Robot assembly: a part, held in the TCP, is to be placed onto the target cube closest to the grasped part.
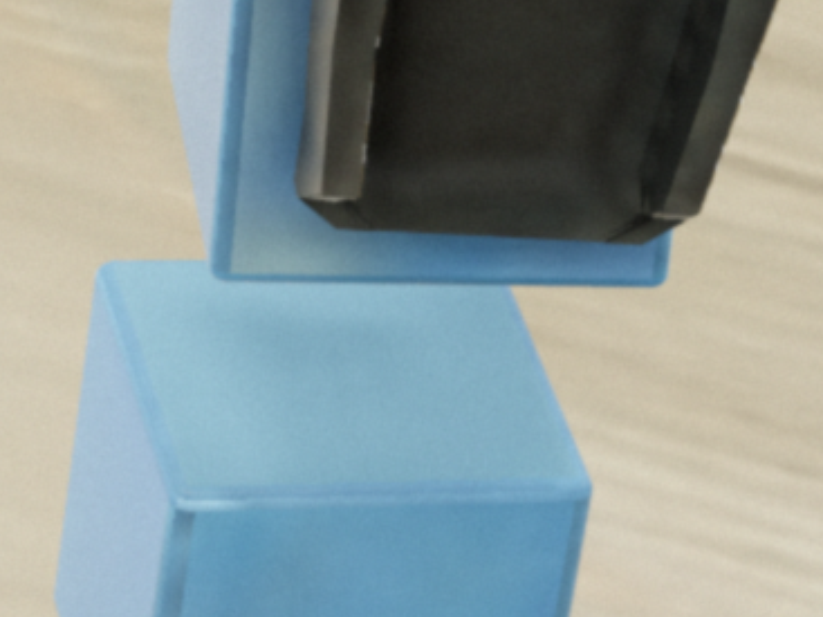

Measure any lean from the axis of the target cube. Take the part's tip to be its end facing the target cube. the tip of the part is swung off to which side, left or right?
right
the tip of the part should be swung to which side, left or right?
left
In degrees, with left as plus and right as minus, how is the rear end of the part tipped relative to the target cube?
+3°
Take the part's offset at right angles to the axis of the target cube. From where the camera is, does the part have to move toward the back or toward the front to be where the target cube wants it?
back
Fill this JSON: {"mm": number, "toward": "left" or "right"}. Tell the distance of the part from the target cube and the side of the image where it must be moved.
{"mm": 2.6, "toward": "left"}
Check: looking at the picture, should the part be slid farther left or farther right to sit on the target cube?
Farther left
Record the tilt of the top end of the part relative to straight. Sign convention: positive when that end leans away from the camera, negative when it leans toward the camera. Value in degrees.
3°
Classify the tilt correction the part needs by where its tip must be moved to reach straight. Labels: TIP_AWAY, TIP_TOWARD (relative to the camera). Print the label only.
TIP_AWAY
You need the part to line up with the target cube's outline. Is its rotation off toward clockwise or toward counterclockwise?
It's off toward clockwise.
